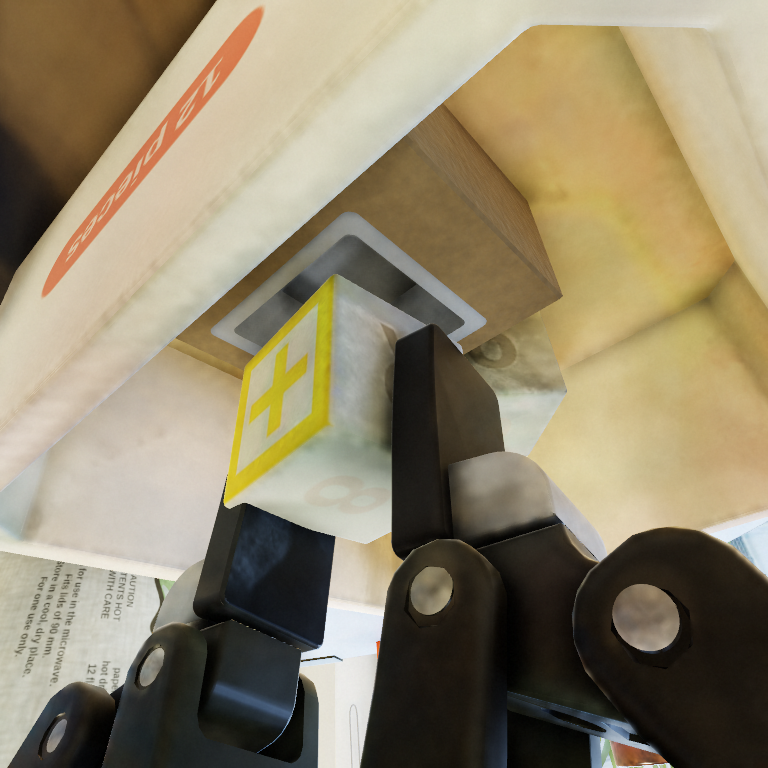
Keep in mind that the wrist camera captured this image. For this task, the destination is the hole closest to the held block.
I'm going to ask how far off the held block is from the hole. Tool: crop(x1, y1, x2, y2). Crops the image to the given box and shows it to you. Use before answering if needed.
crop(140, 100, 570, 530)
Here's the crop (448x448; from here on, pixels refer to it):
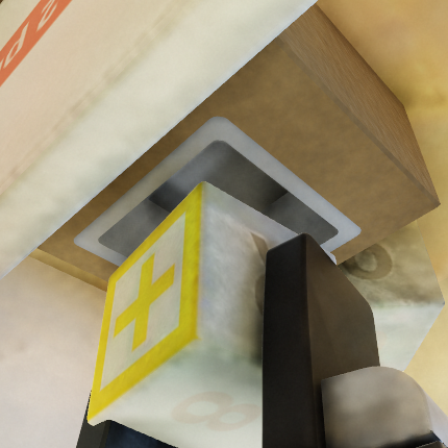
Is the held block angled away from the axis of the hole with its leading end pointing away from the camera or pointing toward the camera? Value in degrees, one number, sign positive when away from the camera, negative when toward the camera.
+1.6
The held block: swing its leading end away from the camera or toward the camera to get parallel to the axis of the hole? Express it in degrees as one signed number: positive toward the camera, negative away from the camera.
+1.6
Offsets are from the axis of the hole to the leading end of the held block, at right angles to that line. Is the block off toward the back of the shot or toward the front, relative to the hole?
Toward the back
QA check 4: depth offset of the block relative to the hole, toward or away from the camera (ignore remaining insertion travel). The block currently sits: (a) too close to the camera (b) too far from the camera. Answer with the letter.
b
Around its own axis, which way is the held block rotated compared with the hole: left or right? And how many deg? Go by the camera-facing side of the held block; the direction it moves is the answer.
left, 7.3°
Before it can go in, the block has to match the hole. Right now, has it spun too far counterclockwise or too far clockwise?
counterclockwise
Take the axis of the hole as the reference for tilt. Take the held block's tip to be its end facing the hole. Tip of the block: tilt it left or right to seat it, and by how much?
Left by 1.9°
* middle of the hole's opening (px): (220, 236)
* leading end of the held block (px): (221, 265)
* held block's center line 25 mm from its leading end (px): (224, 390)
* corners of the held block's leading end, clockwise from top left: (202, 175), (338, 254), (234, 329), (105, 275)
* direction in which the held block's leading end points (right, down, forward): [-0.05, -0.80, 0.60]
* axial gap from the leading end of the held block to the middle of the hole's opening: 2.3 mm
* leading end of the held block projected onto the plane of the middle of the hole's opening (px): (220, 254)
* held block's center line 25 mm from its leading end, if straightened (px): (229, 392)
